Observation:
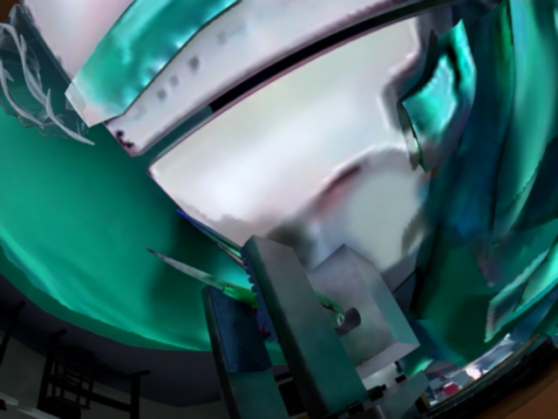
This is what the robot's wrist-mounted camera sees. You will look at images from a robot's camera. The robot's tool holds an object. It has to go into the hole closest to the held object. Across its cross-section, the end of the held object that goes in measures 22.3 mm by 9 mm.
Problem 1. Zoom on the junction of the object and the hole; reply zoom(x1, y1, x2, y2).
zoom(300, 270, 400, 370)
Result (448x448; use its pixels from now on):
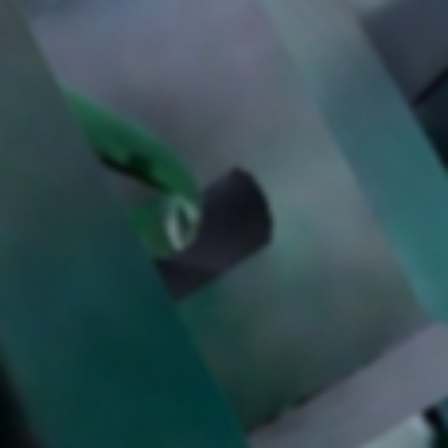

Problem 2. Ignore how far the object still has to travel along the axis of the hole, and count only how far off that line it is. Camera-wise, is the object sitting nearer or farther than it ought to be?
farther

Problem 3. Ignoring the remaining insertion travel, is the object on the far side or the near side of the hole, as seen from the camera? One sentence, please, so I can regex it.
It is on the far side.

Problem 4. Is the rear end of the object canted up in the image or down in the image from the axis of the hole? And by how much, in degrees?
Up, 4°

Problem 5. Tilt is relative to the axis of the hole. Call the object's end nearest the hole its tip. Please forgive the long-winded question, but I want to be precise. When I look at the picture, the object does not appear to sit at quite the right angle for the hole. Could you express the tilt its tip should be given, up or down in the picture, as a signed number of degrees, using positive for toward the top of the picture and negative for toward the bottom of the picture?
+4°

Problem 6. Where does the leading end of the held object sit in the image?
(176, 223)

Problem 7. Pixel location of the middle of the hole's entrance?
(191, 245)

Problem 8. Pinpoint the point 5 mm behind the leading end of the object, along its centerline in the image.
(154, 215)

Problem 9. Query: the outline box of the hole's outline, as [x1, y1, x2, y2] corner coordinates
[118, 169, 271, 319]

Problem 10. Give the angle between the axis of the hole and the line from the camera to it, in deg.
35°

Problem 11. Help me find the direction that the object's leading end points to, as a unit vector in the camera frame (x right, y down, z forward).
[0.72, 0.52, 0.46]

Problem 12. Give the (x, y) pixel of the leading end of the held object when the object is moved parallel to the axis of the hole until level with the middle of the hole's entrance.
(188, 227)

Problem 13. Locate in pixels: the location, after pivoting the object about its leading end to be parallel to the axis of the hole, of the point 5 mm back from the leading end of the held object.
(155, 217)

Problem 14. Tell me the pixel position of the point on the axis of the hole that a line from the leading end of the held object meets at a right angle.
(179, 242)
